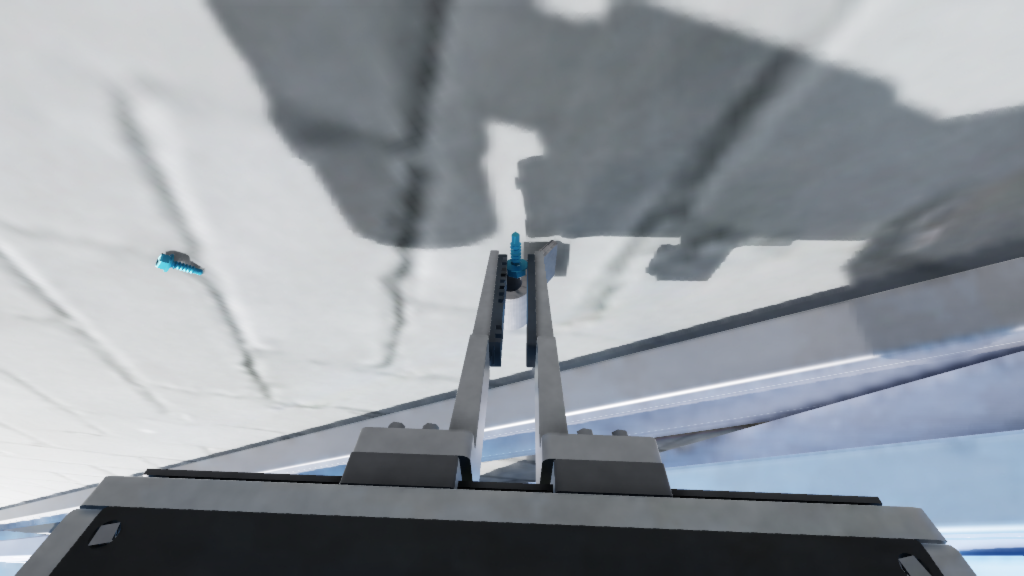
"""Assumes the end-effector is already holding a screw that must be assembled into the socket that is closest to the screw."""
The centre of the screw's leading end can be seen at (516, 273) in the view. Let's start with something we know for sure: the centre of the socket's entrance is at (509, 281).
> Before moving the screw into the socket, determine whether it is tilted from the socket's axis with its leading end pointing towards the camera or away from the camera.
towards

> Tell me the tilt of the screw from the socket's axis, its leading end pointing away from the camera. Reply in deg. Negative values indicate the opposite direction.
-17

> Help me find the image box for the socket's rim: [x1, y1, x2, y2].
[497, 272, 522, 291]

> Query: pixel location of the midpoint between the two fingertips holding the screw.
(516, 263)

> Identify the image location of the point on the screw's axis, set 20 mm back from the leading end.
(515, 233)

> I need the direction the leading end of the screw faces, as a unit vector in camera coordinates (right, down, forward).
[0.02, 0.81, 0.58]

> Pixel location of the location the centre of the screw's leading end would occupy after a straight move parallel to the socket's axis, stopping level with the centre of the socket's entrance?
(516, 282)

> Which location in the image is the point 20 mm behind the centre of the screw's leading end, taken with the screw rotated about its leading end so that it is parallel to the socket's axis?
(515, 241)
